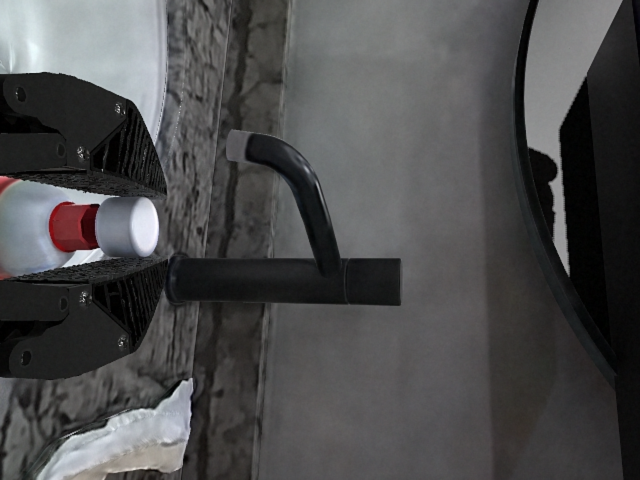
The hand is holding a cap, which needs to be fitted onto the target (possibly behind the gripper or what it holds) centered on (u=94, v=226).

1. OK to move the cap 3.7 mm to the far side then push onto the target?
No. That move goes the wrong way. Swing the cap's rear end 9 deg to the near side, pivoting on its leading end. Shift the cap 3.7 mm to the near side. Then push it straight on.
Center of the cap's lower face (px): (110, 227)
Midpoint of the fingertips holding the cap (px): (157, 227)
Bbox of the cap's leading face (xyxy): [93, 197, 125, 257]
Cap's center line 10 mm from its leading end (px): (135, 227)
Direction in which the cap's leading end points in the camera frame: [-1.00, 0.00, 0.09]
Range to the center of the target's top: 20.0 cm
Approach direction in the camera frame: [-0.97, 0.01, 0.25]
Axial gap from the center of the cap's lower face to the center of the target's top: 3.9 mm
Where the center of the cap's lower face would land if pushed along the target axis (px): (101, 227)
